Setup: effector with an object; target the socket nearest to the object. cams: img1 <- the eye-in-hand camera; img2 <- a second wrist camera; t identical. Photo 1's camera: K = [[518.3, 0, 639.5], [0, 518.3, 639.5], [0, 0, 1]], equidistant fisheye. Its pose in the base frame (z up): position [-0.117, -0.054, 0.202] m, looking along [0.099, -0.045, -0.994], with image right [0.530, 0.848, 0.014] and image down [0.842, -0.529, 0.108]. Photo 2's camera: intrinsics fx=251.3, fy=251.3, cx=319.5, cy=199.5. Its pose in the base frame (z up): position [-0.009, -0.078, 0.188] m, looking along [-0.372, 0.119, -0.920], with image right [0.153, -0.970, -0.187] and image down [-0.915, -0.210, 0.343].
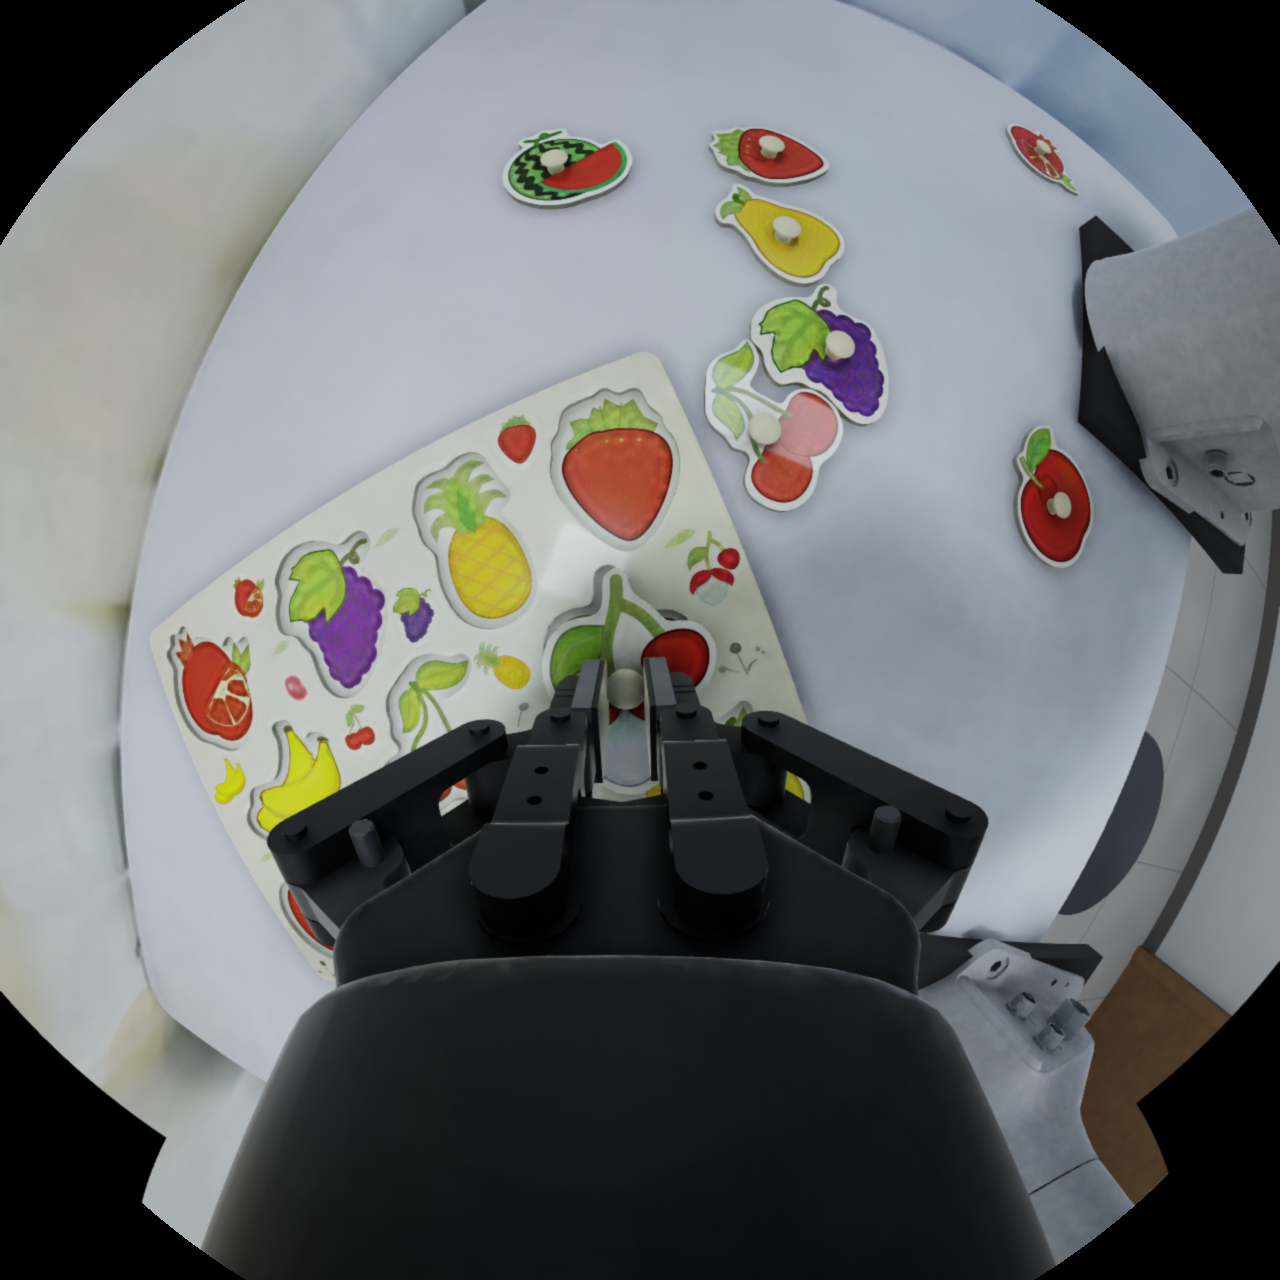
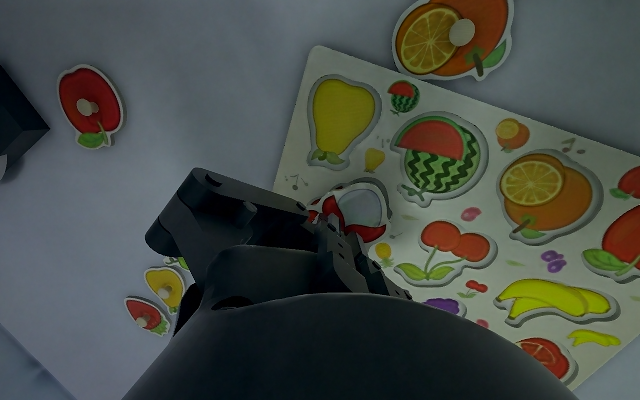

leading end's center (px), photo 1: [621, 687]
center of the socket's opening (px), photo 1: [613, 671]
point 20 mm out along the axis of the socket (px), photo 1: [610, 681]
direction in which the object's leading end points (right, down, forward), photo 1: [-0.02, -0.22, 0.98]
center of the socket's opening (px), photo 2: [347, 218]
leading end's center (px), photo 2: [340, 230]
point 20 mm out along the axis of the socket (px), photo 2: [344, 230]
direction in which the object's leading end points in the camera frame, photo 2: [0.11, -0.27, 0.96]
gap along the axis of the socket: 26.3 mm
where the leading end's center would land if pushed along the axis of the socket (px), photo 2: [344, 214]
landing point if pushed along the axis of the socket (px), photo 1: [623, 673]
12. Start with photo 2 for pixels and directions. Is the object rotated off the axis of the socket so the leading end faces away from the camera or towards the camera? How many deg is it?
away, 6 degrees
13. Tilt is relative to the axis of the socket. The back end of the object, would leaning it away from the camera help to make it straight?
Yes
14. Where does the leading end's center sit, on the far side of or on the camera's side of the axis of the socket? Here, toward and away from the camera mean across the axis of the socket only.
camera's side
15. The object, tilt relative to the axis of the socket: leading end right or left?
left
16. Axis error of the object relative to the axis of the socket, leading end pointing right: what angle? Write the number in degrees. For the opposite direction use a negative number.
-3
